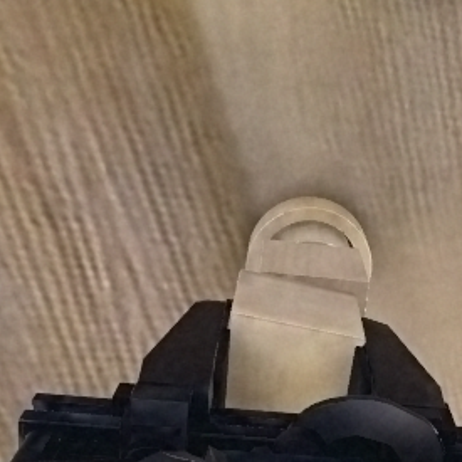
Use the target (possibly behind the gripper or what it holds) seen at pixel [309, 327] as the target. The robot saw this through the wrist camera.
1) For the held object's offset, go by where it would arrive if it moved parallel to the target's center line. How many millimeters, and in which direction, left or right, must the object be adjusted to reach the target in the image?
6.0 mm, right

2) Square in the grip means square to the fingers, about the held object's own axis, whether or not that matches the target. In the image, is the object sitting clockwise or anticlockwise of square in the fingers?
clockwise

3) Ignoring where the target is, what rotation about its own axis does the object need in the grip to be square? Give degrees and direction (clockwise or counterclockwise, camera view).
7° counterclockwise

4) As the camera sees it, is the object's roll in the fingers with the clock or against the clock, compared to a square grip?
with the clock

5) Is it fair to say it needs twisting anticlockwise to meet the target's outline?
Yes

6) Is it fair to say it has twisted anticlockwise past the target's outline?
No

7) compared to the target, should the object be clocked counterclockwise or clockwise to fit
counterclockwise
